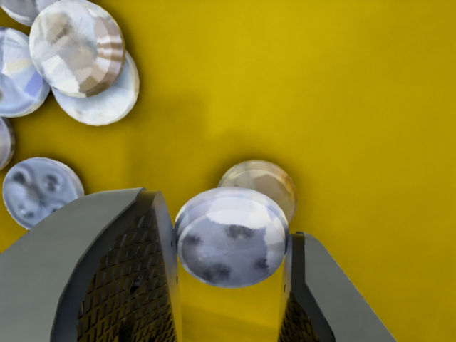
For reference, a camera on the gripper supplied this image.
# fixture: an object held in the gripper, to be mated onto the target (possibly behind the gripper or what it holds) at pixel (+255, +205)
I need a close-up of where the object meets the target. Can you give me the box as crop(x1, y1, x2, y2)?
crop(140, 100, 380, 340)
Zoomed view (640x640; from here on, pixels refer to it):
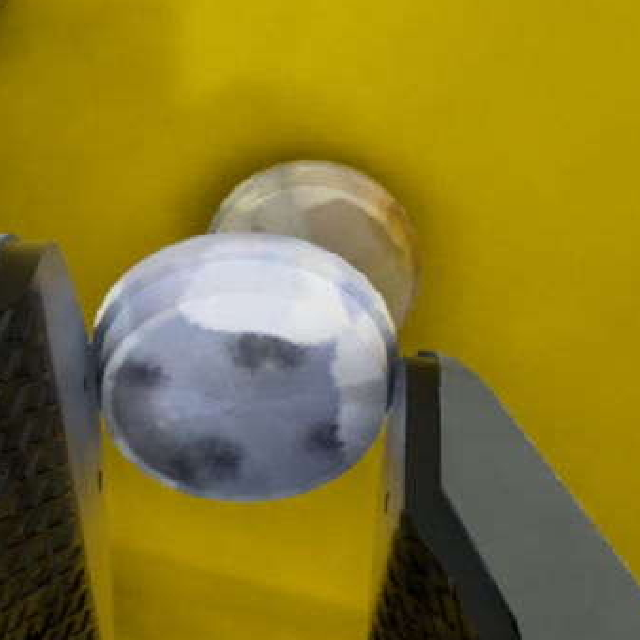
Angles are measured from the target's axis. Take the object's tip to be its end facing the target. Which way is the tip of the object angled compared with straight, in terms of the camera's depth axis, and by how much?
Toward the camera, 16°
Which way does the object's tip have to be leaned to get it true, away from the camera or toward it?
Away
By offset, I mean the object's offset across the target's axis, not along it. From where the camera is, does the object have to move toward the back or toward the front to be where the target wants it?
back
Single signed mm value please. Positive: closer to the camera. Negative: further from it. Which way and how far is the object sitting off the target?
4.1
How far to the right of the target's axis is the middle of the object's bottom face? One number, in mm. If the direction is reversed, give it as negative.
-5.8
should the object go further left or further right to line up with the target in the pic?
further right
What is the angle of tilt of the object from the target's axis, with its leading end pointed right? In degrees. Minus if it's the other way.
-5
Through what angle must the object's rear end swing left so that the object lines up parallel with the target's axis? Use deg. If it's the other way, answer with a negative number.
+5
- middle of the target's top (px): [309, 282]
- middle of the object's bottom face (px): [243, 351]
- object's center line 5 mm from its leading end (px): [243, 393]
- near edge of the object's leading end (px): [256, 226]
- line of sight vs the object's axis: 42°
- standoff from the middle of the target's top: 28.4 mm
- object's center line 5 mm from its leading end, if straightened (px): [239, 378]
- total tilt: 17°
